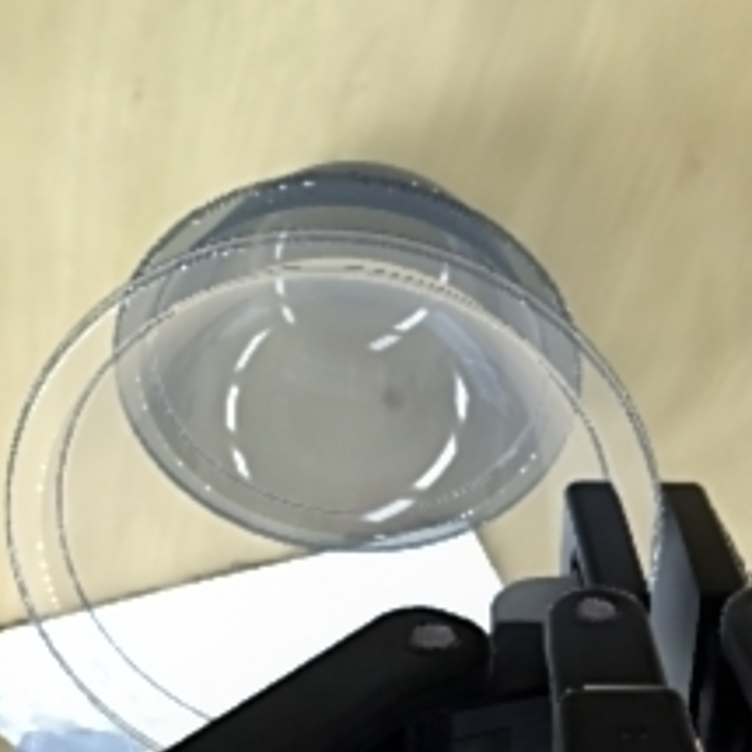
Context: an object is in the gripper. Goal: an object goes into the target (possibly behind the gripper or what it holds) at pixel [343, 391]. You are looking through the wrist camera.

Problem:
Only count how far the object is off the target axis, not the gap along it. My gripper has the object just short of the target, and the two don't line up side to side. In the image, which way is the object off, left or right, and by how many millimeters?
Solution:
Right, 1.9 mm
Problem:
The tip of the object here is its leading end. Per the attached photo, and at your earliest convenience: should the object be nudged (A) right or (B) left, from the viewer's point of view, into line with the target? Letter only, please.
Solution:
B
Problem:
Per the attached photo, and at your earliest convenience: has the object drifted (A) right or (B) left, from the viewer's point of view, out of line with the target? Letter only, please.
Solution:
A
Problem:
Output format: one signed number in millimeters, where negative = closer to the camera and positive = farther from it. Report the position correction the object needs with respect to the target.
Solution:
11.7
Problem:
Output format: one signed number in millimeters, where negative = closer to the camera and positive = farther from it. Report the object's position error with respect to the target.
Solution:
-11.7
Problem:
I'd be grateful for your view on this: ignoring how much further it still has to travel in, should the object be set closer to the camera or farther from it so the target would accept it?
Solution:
farther
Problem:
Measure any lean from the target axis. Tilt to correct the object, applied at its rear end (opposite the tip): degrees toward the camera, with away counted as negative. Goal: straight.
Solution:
-15°
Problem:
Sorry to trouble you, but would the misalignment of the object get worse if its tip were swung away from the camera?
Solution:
Yes
